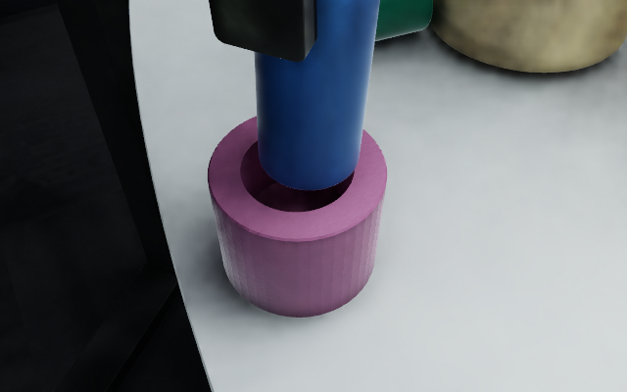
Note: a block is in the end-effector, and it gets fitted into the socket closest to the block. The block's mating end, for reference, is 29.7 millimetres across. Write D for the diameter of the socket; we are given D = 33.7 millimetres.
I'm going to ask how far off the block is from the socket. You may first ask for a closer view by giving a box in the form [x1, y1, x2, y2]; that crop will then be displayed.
[200, 0, 440, 240]
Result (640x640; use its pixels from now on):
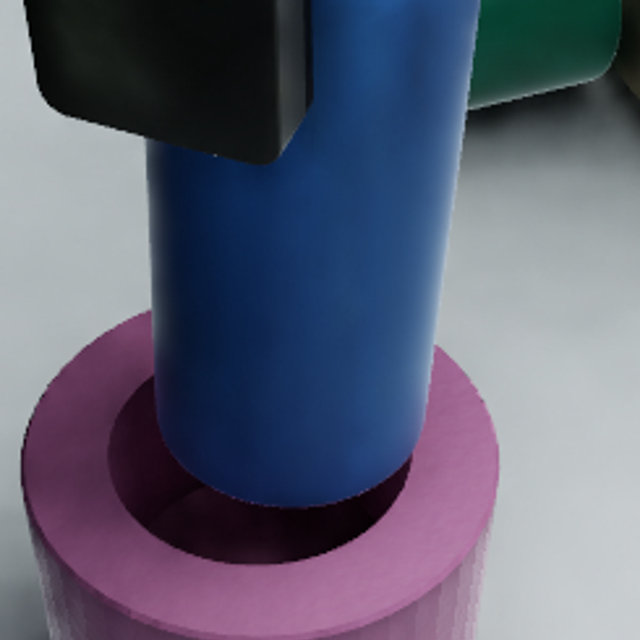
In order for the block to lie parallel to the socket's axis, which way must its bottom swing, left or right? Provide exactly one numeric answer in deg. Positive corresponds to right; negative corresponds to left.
+1.5
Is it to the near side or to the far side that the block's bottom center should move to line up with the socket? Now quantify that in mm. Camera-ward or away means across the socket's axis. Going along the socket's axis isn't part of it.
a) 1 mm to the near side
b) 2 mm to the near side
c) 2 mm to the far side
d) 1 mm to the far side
b
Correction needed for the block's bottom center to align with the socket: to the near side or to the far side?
near side
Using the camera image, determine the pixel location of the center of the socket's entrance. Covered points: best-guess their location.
(260, 445)
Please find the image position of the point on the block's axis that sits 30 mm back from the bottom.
(298, 189)
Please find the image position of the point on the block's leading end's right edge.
(425, 411)
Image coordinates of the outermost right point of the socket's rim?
(413, 444)
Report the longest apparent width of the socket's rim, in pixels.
304 px
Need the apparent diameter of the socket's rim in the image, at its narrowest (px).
225 px
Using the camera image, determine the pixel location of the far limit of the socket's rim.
(260, 339)
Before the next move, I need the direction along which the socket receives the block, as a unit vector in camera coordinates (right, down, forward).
[-0.01, 0.64, 0.77]
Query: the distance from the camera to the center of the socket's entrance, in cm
17.7 cm
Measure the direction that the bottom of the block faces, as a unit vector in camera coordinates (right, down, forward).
[-0.03, 0.65, 0.76]
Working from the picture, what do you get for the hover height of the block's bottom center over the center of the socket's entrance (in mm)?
3 mm
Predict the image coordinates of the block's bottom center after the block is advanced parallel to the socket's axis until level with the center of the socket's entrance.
(290, 430)
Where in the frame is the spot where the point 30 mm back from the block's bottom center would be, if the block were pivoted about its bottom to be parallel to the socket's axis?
(290, 190)
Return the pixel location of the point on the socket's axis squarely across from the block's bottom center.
(260, 426)
